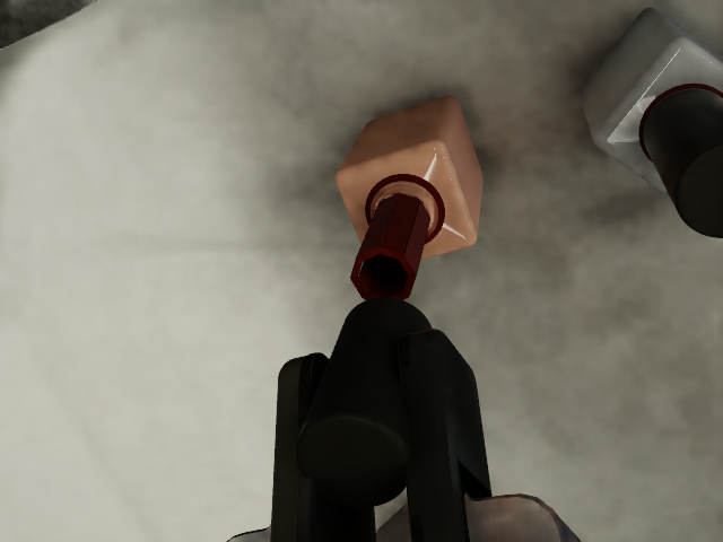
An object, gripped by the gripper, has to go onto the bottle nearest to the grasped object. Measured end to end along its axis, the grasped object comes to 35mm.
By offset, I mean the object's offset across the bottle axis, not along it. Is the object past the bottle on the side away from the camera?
Yes
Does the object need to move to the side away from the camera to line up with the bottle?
No
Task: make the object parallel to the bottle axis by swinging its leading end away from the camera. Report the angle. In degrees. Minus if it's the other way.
-1
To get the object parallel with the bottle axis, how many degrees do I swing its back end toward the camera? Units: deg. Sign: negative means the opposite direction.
-1
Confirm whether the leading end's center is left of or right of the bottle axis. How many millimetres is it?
Right, 4 mm
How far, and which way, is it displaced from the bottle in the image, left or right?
4 mm right
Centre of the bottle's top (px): (383, 277)
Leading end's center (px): (388, 337)
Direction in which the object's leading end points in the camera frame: [0.18, -0.44, 0.88]
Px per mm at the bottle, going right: 5.3
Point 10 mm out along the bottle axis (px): (374, 302)
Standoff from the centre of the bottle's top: 10 mm
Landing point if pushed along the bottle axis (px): (396, 308)
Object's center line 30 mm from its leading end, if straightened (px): (358, 445)
